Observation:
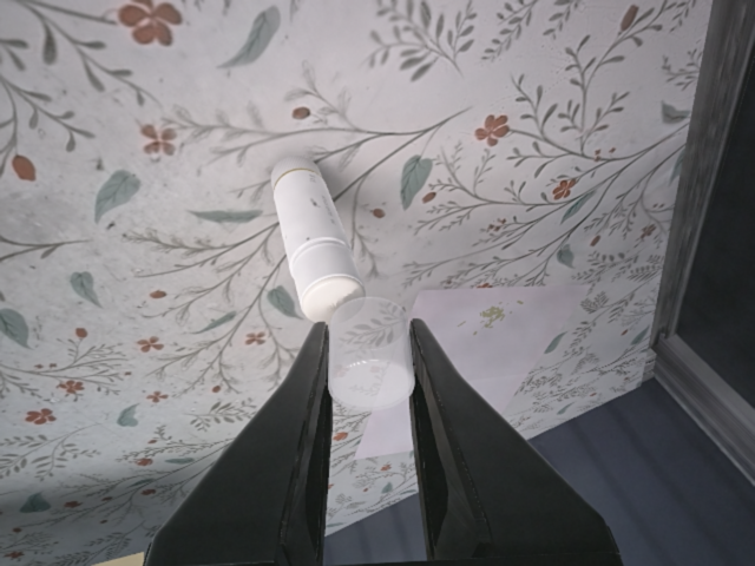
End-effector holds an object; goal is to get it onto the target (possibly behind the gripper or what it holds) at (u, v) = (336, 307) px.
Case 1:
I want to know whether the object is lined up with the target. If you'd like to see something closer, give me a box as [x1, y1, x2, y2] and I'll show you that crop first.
[280, 230, 470, 420]
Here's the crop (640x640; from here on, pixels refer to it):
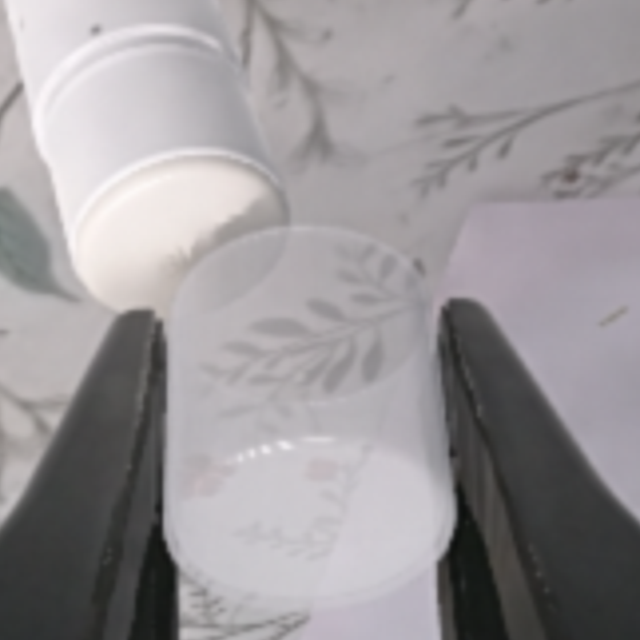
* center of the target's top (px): [190, 260]
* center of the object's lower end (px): [301, 320]
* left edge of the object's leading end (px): [174, 341]
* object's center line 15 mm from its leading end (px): [306, 440]
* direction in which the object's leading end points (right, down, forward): [-0.04, -0.65, 0.76]
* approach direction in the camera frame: [-0.29, -0.66, 0.69]
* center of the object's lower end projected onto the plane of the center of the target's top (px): [272, 242]
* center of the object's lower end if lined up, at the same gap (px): [215, 340]
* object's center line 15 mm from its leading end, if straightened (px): [346, 439]
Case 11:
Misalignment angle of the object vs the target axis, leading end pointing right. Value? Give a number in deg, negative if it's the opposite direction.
13
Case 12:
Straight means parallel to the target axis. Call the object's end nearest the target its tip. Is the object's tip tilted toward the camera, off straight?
No.
